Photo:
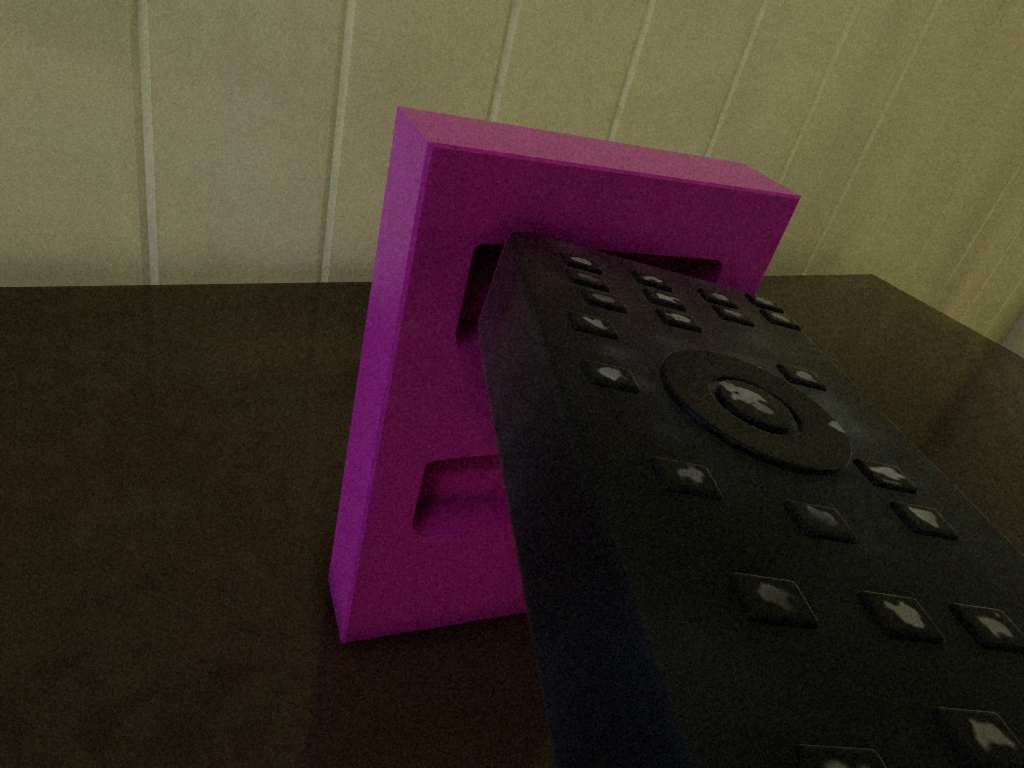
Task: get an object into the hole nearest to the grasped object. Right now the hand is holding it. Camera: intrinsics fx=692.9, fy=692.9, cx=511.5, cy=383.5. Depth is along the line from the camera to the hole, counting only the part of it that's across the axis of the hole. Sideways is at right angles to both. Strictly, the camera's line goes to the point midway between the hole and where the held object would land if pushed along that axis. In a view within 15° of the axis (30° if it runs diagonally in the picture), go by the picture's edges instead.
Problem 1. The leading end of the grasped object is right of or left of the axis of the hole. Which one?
Right
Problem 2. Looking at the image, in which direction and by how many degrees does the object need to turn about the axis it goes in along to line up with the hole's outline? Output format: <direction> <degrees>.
counterclockwise 5
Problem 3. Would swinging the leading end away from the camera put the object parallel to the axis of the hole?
No
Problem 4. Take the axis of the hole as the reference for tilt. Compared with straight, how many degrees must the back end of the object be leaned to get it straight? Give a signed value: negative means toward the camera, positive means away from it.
+12°
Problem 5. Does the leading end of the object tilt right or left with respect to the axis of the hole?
Right
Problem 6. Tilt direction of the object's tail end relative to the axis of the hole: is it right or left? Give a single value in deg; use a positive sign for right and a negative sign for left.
-7
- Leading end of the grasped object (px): (623, 311)
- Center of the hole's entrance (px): (593, 305)
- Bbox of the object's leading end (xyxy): [479, 225, 762, 382]
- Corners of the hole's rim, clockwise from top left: (476, 239), (725, 260), (684, 356), (450, 354)
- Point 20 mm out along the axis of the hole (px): (640, 357)
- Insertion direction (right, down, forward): [-0.36, -0.57, 0.74]
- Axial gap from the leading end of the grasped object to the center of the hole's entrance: 7 mm
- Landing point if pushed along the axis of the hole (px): (606, 294)
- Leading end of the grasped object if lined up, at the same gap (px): (609, 323)
